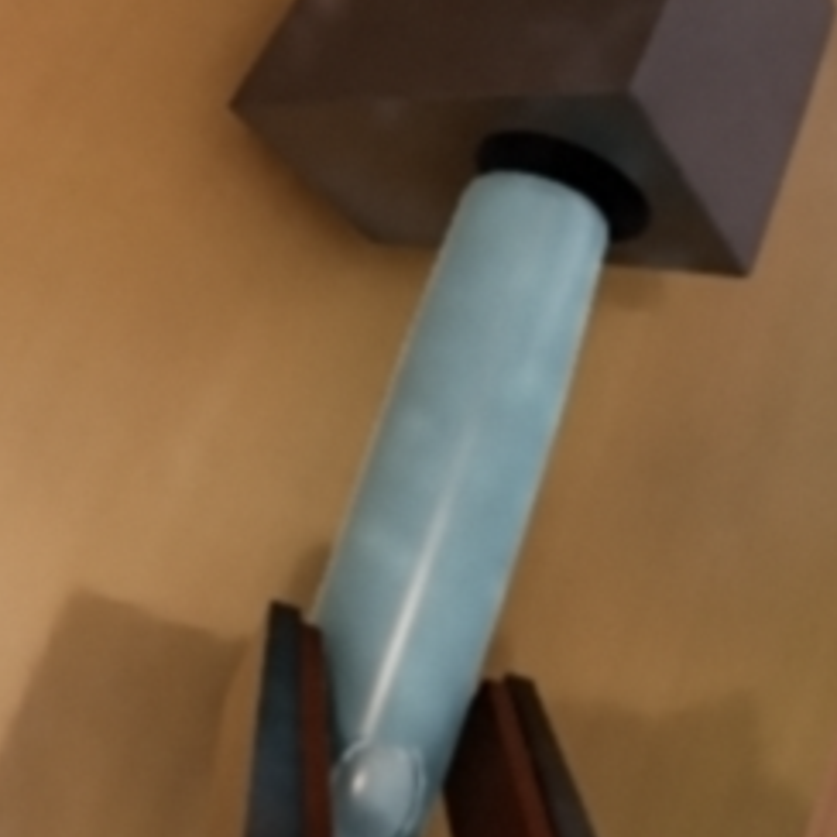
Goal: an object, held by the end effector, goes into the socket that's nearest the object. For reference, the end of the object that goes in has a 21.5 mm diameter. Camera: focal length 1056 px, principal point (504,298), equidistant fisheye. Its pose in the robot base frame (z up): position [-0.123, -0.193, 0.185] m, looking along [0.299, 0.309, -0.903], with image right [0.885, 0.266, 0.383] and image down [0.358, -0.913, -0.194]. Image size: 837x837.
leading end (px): (541,197)
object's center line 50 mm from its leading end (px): (422,562)
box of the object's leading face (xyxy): [475, 165, 609, 227]
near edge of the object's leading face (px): (552,174)
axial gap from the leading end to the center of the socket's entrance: 5 mm
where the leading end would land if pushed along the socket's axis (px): (555,167)
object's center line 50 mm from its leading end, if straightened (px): (382,544)
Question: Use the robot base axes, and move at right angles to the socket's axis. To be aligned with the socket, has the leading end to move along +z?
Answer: no
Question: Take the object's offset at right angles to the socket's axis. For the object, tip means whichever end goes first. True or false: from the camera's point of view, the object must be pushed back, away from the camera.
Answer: True
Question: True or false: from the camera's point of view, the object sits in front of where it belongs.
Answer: True
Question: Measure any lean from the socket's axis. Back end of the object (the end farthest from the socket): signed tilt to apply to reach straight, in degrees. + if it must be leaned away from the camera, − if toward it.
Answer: -7°
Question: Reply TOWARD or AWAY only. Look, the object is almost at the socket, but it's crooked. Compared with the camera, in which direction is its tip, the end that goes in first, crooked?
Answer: TOWARD
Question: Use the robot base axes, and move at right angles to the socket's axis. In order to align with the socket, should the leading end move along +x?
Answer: yes
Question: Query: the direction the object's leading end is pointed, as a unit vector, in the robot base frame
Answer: [0.01, 1.00, 0.08]
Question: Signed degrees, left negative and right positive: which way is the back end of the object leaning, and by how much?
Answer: +6°
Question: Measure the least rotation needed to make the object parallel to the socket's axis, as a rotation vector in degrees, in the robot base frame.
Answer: [-5, 1, -8]
